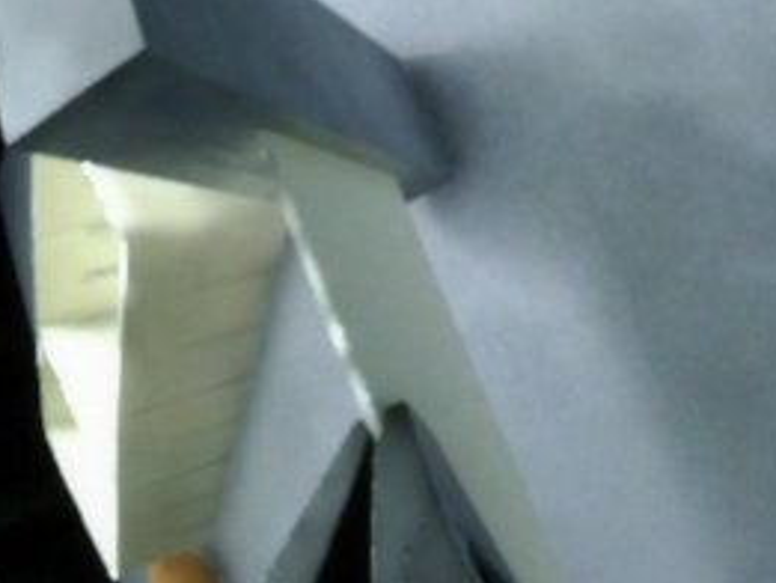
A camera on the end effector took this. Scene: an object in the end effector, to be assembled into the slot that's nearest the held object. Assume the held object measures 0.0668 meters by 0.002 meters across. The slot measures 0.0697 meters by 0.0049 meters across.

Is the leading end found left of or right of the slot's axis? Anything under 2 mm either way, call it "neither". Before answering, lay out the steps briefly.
Leading end at (335, 158), slot at (286, 176)
Gap along the axis ≈ 0.3 mm
Pushed straight in, it lands at (334, 156)
Its miss has a component of 52.5 px right
Scale that way ≈ 4.69 px/mm
Offset = 52.5 / 4.69 = 11.2 mm
Answer: right
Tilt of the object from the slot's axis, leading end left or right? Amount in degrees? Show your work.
Leading end at (335, 158)
50 mm back along its center line: (425, 377)
If it were straight, that would be at (427, 376)
The difference has a component of 2.8 px left
At about 4.93 px/mm, that's 2.8 / 4.93 = 0.6 mm
Its tail end leans asin(0.6 / 50) = 1° that way, so its leading end points right
Answer: right, 1°
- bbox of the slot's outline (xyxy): [185, 145, 359, 197]
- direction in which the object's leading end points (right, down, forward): [-0.39, -0.90, 0.20]
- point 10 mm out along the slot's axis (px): (302, 218)
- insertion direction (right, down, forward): [-0.40, -0.89, 0.20]
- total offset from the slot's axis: 11.2 mm
